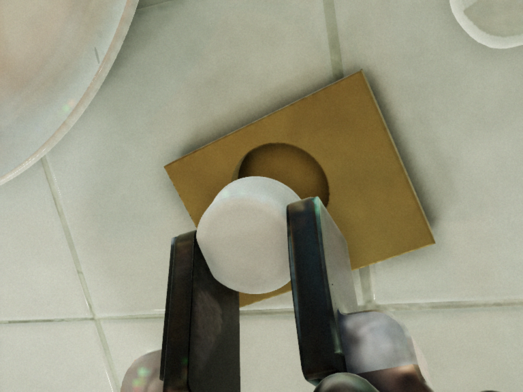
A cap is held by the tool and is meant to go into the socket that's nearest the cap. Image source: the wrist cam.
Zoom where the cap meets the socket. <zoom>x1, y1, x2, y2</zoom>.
<zoom>190, 70, 410, 290</zoom>
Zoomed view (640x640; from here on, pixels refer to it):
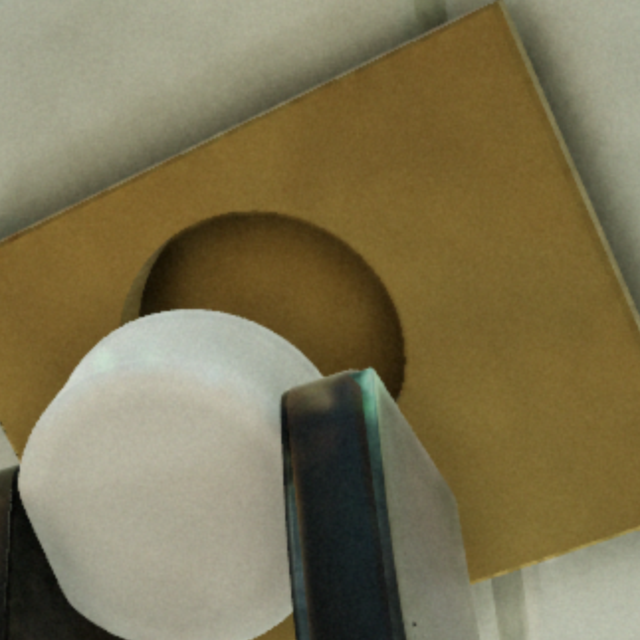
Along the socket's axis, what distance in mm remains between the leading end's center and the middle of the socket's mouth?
26.9 mm
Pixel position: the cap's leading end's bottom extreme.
(202, 583)
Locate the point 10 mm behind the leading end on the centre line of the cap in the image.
(175, 501)
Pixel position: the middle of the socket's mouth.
(258, 355)
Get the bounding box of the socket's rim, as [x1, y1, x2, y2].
[118, 211, 404, 489]
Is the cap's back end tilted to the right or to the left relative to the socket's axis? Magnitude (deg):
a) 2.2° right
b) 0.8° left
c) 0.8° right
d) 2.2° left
a
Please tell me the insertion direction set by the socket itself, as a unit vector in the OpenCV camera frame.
[0.24, -0.30, 0.92]
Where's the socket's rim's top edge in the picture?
(259, 210)
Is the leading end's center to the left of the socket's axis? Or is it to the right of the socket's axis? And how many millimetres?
right, 0.6 mm
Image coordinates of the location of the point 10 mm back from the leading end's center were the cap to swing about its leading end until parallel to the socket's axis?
(171, 496)
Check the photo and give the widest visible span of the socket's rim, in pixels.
292 px
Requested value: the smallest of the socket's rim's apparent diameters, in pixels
272 px
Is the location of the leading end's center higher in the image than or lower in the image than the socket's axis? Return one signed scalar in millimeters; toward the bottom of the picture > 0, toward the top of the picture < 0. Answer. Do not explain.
0.3
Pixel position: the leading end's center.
(201, 451)
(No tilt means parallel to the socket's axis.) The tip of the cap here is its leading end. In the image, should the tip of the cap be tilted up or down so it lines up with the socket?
down
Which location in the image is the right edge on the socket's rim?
(405, 366)
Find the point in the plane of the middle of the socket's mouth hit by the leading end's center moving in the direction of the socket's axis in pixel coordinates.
(263, 358)
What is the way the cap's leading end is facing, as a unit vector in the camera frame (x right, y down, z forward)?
[0.20, -0.34, 0.92]
